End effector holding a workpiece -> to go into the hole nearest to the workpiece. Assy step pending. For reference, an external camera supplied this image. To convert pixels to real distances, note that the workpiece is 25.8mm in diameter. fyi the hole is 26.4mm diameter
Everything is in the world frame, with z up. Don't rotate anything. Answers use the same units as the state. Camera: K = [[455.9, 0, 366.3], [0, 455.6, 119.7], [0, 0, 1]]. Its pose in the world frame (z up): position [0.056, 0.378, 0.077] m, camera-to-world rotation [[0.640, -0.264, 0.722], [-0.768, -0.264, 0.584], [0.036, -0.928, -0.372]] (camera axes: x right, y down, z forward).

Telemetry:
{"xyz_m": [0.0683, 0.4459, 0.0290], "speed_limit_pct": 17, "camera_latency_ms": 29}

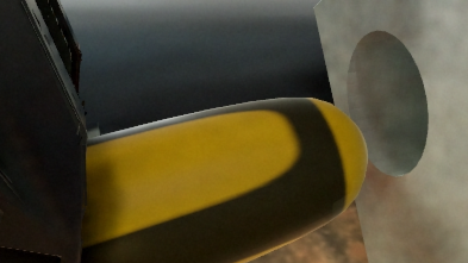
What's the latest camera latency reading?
29 ms

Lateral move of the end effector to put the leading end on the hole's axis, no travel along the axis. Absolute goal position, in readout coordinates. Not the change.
[0.0670, 0.4422, 0.0380]
